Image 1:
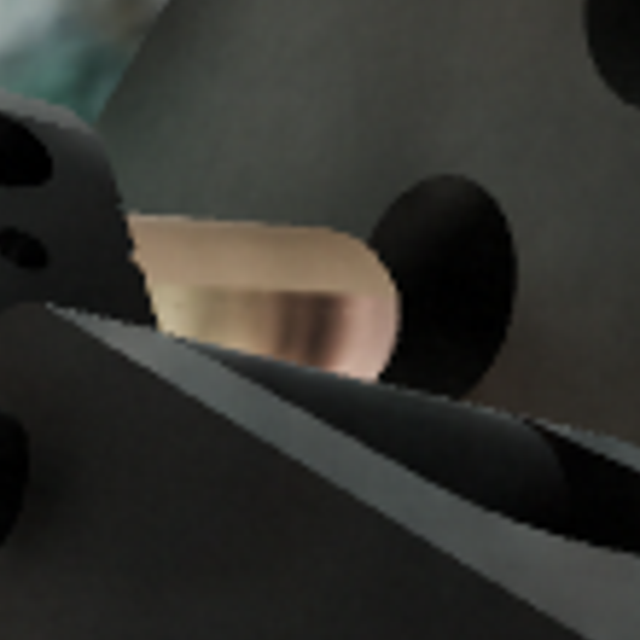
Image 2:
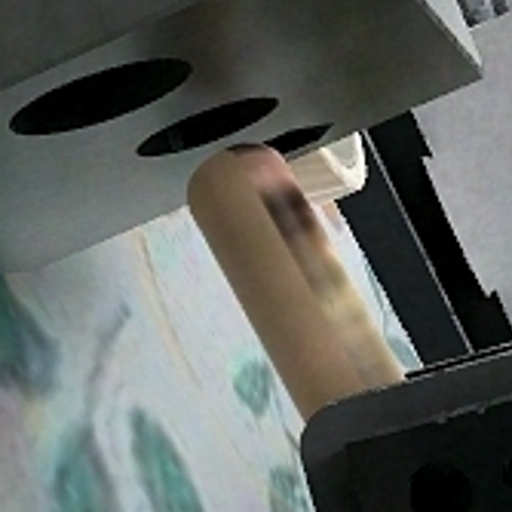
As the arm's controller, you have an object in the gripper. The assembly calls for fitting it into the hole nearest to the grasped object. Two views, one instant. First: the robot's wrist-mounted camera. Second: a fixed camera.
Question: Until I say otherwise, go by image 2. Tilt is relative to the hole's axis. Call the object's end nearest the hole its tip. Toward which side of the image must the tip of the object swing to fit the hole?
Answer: Right
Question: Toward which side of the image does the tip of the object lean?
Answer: Left
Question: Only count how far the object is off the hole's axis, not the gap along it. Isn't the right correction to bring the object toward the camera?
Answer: Yes
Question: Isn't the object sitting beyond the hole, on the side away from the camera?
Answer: Yes
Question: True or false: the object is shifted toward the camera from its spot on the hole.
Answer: False
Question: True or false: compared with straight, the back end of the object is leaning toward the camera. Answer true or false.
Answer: true
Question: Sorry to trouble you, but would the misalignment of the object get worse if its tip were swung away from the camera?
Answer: Yes
